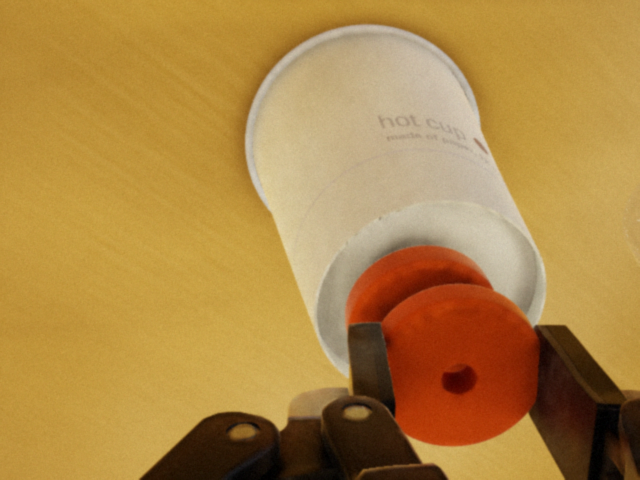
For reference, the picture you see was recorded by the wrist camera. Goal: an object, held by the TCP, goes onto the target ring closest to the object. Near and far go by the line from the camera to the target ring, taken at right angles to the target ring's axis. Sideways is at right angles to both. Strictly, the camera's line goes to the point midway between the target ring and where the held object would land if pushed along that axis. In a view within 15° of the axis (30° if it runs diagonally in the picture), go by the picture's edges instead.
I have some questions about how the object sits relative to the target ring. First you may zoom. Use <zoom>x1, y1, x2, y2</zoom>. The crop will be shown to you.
<zoom>300, 160, 620, 480</zoom>
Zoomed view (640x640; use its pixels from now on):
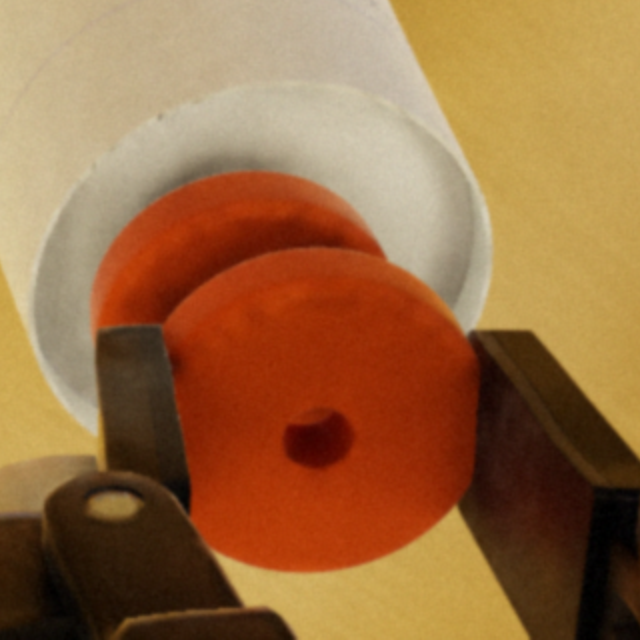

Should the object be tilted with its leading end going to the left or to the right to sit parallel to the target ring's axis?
Left

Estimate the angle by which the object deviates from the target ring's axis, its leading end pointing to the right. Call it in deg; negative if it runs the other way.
3

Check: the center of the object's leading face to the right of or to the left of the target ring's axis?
Right

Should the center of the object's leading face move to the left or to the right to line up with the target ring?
Left

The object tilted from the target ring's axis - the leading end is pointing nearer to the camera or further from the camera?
Further

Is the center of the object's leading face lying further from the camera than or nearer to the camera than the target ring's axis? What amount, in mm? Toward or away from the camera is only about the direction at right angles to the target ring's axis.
Nearer, 1 mm

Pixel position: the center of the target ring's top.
(252, 341)

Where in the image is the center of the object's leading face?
(302, 389)

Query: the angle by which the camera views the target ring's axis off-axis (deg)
39°

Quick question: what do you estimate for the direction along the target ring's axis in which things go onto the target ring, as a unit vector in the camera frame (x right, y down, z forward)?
[-0.11, -0.49, 0.87]

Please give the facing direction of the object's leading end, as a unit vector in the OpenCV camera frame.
[-0.01, -0.40, 0.92]

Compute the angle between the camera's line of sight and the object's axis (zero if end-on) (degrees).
34°

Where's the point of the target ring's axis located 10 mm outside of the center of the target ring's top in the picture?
(272, 392)

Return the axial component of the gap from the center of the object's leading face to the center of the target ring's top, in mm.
12 mm

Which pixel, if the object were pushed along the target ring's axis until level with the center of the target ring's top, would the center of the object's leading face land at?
(277, 328)

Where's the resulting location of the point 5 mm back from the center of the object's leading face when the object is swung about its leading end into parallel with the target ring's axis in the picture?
(314, 417)
